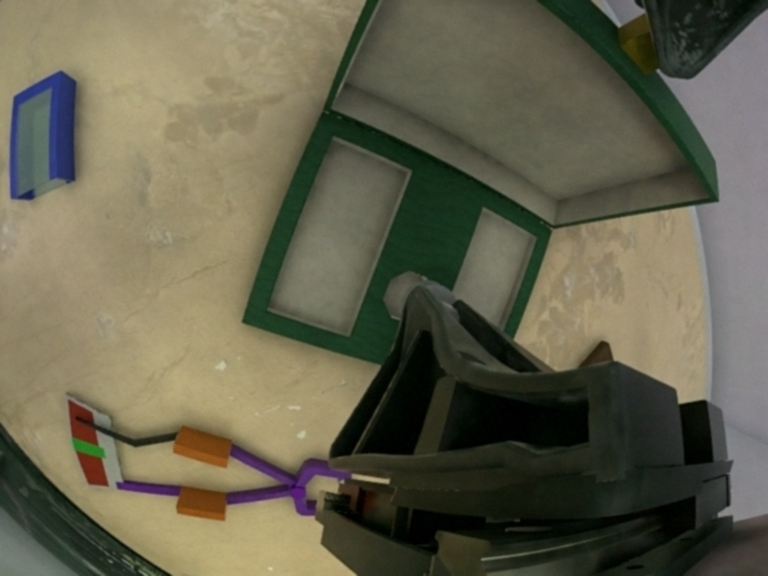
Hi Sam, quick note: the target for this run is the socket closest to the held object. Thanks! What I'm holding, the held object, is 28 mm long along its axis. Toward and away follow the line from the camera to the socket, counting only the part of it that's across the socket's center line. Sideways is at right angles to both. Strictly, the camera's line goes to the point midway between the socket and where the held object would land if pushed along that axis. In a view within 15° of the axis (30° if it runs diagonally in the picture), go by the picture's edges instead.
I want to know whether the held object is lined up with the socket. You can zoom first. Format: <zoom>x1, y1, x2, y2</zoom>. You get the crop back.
<zoom>330, 250, 460, 380</zoom>
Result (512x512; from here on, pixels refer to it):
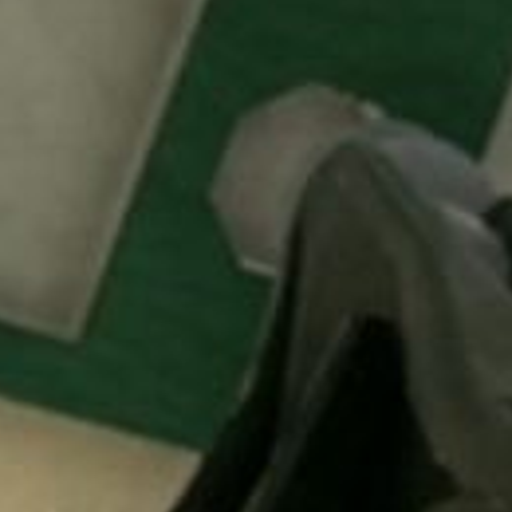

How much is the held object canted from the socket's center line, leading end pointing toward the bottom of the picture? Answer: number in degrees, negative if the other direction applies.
-4.6

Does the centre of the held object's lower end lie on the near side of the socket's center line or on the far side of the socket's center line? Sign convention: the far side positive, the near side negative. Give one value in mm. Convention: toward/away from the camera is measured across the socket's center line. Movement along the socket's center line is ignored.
-4

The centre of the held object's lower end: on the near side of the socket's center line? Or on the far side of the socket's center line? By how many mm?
Near side, 4 mm

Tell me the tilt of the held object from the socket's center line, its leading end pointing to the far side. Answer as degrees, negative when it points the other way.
1.8
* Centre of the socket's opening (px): [313, 187]
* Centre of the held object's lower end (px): [371, 219]
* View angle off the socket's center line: 22.8 degrees
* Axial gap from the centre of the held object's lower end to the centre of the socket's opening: 31 mm
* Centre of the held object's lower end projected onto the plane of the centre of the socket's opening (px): [292, 175]
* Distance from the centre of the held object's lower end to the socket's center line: 4 mm
